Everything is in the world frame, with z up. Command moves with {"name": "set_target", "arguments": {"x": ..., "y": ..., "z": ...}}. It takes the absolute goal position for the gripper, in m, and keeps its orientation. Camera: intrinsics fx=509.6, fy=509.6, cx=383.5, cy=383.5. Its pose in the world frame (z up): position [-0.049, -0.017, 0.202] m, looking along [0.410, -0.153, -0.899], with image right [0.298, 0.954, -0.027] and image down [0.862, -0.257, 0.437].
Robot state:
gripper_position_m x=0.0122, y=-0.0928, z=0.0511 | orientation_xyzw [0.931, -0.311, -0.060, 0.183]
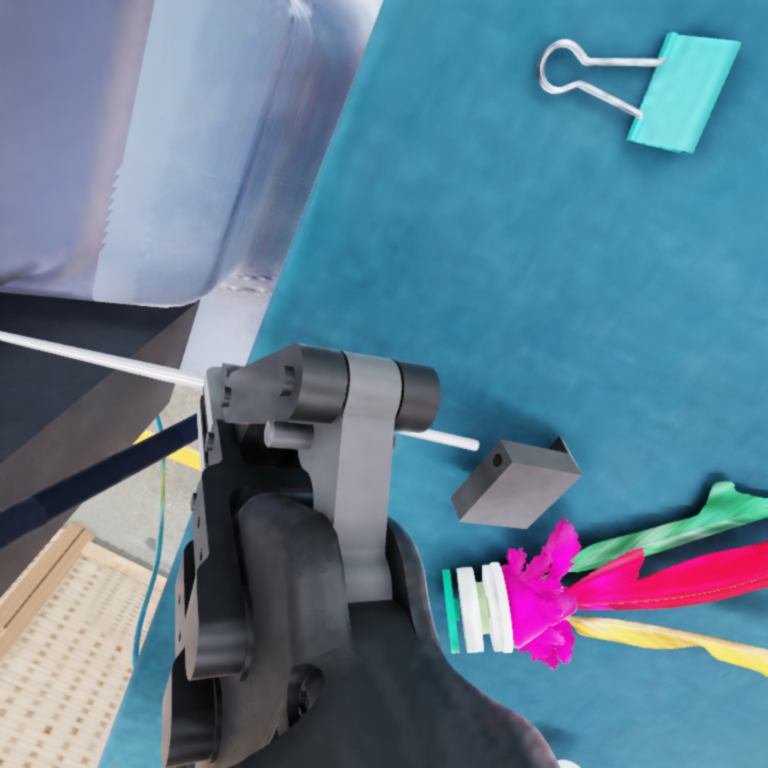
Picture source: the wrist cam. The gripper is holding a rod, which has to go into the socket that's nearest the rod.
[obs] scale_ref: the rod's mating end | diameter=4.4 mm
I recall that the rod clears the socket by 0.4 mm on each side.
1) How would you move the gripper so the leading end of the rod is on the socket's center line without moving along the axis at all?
{"name": "set_target", "arguments": {"x": 0.0139, "y": -0.0907, "z": 0.0583}}
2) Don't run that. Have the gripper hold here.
{"name": "set_target", "arguments": {"x": 0.0122, "y": -0.0928, "z": 0.0511}}
